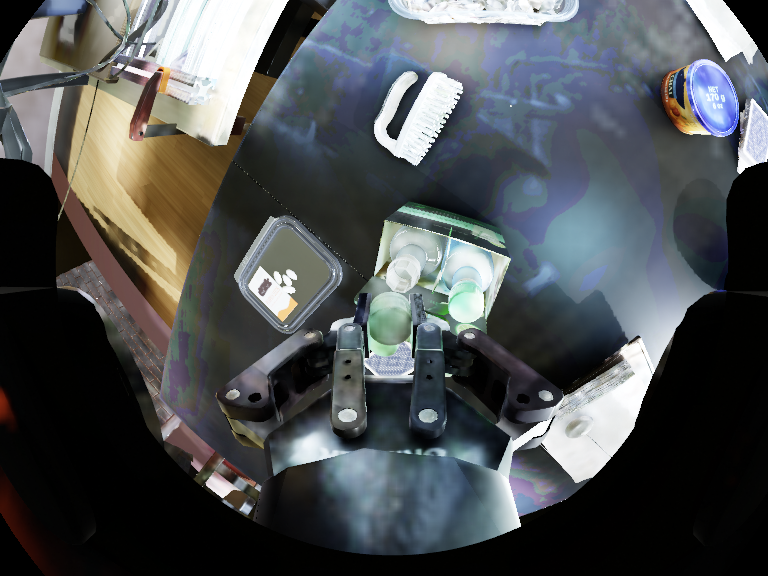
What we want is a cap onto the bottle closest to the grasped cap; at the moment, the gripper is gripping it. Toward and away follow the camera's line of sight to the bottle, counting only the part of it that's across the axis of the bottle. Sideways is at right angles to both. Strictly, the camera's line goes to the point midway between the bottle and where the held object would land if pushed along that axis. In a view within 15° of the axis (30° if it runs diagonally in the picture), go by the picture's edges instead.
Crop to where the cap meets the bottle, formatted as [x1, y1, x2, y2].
[340, 240, 450, 350]
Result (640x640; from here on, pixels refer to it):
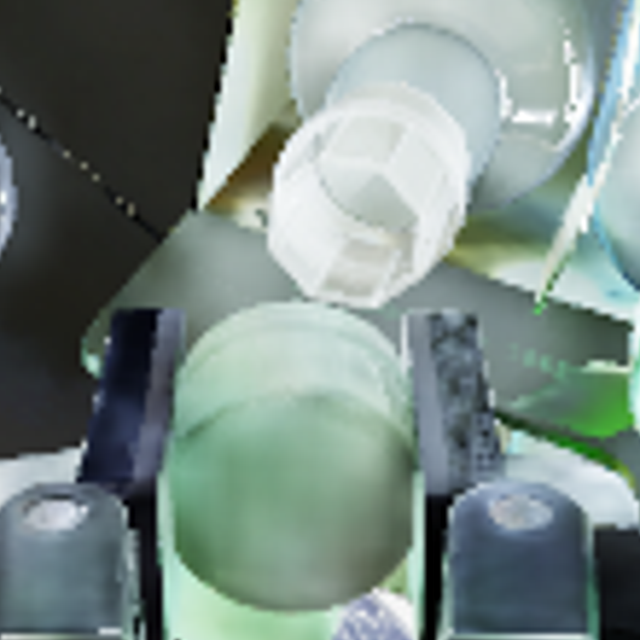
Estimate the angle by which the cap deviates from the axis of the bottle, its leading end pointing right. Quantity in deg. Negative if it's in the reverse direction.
-11.9
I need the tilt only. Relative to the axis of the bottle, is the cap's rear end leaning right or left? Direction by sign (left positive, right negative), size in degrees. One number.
-11.9
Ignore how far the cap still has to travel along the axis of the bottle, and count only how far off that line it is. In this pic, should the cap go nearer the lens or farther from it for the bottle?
Nearer
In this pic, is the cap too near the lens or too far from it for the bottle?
Too far
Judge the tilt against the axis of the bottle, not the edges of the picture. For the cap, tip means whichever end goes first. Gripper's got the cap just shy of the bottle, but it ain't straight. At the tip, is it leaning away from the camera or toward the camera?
Away
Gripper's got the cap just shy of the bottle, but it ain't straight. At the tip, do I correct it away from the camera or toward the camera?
Toward
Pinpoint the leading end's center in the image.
(293, 410)
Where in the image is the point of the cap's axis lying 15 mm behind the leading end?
(292, 483)
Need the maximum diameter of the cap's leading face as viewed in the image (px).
241
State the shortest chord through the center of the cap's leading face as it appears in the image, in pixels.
213
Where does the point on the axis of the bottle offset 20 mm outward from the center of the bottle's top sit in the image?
(309, 301)
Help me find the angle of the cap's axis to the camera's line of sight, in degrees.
27.7
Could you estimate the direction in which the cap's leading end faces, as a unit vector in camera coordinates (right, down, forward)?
[0.02, -0.40, 0.92]
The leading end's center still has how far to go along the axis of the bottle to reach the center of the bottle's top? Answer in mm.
35.9 mm
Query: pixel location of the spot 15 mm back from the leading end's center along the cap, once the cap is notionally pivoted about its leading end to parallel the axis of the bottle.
(255, 484)
